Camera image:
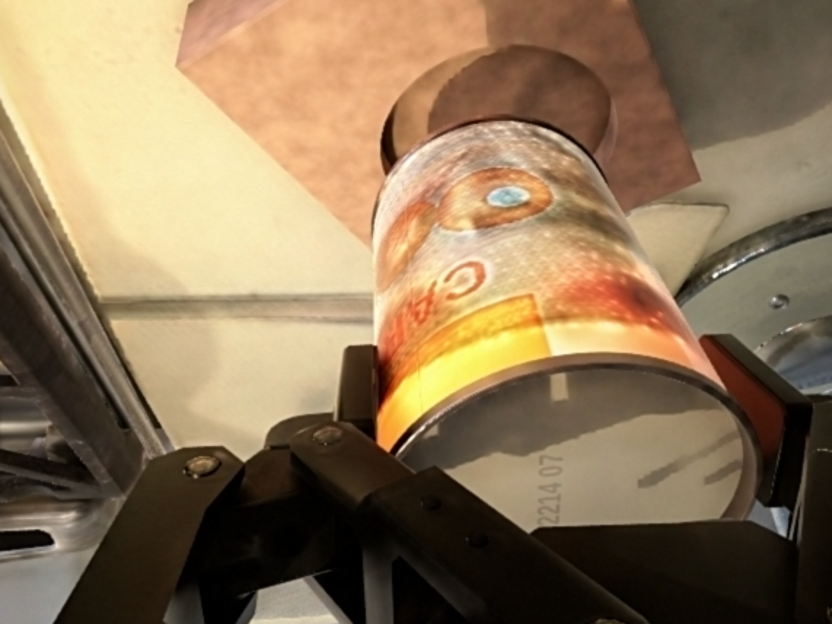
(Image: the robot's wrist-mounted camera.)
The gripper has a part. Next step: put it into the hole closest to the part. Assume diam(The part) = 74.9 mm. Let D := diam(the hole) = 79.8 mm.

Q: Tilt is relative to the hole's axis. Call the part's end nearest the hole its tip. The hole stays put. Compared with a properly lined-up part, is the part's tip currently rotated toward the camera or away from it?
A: The tip is rotated 18° away from the camera.
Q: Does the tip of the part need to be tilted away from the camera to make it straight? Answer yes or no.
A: no
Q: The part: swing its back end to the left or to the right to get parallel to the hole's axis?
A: left
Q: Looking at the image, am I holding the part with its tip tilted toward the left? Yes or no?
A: Yes
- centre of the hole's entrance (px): [498, 149]
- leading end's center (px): [492, 231]
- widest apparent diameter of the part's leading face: 243 px
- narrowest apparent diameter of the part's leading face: 210 px
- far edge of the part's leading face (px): [510, 324]
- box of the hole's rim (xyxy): [380, 44, 617, 230]
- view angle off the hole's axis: 42 degrees
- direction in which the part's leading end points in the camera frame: [-0.09, -0.60, 0.79]
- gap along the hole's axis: 35.4 mm
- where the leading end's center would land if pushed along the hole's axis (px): [480, 153]
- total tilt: 18 degrees
